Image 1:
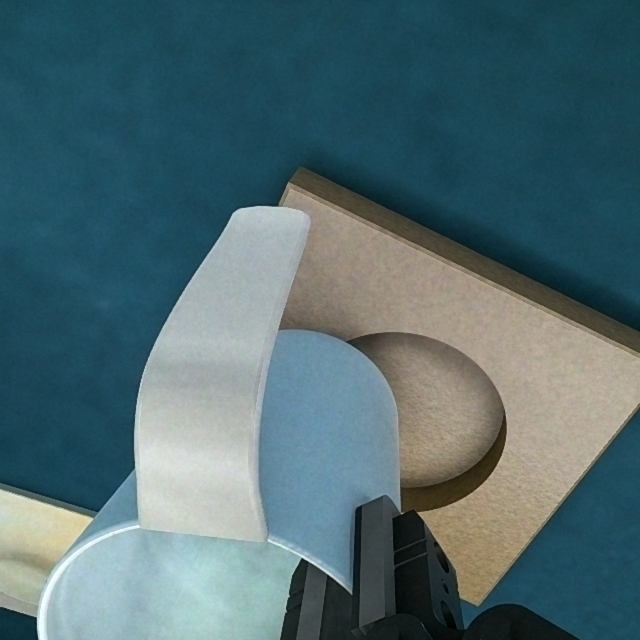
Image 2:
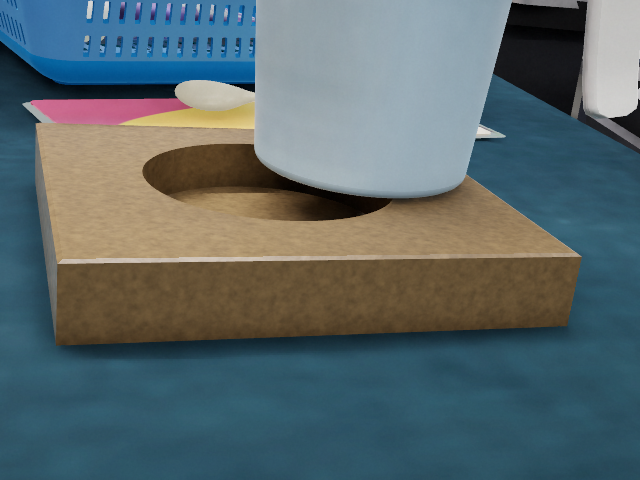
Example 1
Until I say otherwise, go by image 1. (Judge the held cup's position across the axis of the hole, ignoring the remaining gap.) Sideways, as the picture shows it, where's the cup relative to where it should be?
Too far left
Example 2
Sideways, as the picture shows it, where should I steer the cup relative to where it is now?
Further right
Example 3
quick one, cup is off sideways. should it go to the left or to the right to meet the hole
to the right
